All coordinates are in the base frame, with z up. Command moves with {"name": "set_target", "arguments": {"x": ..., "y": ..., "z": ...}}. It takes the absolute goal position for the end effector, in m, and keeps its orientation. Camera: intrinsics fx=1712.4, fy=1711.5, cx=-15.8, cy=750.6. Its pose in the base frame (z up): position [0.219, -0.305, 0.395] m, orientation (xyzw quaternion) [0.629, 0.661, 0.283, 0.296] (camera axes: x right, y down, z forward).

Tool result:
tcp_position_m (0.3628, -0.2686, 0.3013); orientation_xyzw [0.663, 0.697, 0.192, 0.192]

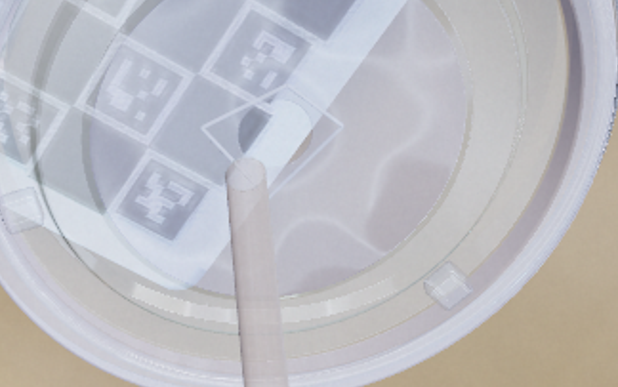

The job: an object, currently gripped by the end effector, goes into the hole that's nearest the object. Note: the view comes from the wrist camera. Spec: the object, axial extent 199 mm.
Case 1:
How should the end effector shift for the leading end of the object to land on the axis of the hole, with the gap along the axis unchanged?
{"name": "set_target", "arguments": {"x": 0.3660, "y": -0.2638, "z": 0.3013}}
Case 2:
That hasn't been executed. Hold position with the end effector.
{"name": "set_target", "arguments": {"x": 0.3628, "y": -0.2686, "z": 0.3013}}
